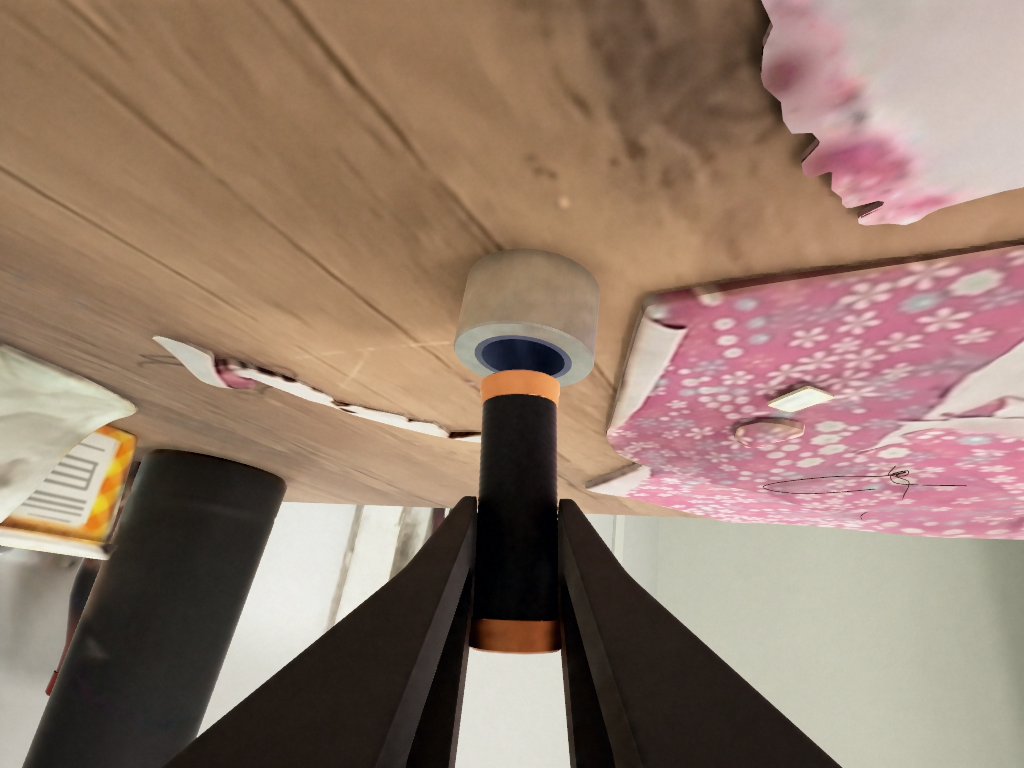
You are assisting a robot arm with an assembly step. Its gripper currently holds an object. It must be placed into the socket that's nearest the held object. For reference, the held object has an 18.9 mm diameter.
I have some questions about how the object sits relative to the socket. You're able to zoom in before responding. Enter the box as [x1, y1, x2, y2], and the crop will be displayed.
[210, 290, 660, 740]
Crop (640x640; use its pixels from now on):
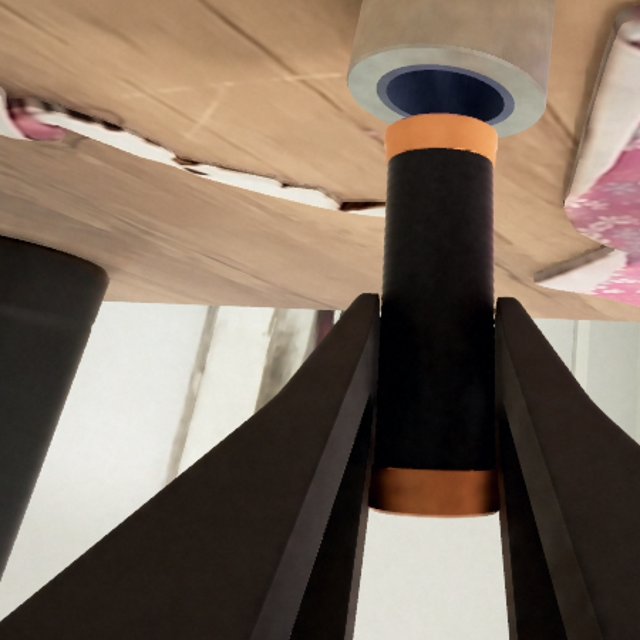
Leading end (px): [440, 133]
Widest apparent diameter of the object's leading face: 112 px
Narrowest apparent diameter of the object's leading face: 40 px
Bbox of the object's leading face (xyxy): [384, 111, 497, 151]
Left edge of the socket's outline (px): [386, 90]
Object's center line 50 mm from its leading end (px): [434, 455]
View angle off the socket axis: 63.7°
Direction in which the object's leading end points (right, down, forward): [0.02, -0.94, 0.35]
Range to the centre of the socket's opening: 12.8 cm
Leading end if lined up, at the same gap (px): [439, 133]
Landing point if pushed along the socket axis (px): [446, 98]
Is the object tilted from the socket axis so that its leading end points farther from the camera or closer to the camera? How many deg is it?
Closer, 2.8°
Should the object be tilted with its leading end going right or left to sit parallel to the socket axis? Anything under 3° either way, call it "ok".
Right
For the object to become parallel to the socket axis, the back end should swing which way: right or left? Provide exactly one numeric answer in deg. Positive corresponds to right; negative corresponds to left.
-6.9
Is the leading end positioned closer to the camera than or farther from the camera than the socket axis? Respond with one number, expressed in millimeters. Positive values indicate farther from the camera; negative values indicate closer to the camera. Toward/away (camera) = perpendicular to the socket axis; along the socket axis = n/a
0
